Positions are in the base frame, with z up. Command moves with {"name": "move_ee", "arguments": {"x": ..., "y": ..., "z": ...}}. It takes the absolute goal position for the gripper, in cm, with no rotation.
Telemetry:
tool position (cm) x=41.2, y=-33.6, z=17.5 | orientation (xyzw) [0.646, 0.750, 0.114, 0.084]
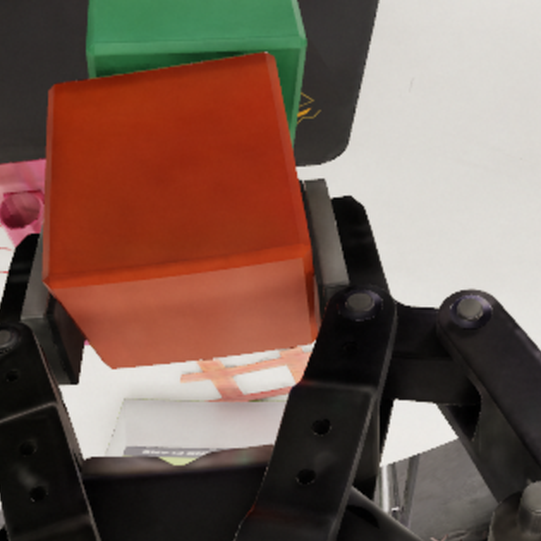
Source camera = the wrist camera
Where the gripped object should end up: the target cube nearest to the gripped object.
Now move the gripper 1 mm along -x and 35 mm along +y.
{"name": "move_ee", "arguments": {"x": 41.1, "y": -30.1, "z": 17.5}}
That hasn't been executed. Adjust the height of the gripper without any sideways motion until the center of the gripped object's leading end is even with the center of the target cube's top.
{"name": "move_ee", "arguments": {"x": 41.2, "y": -33.6, "z": 17.3}}
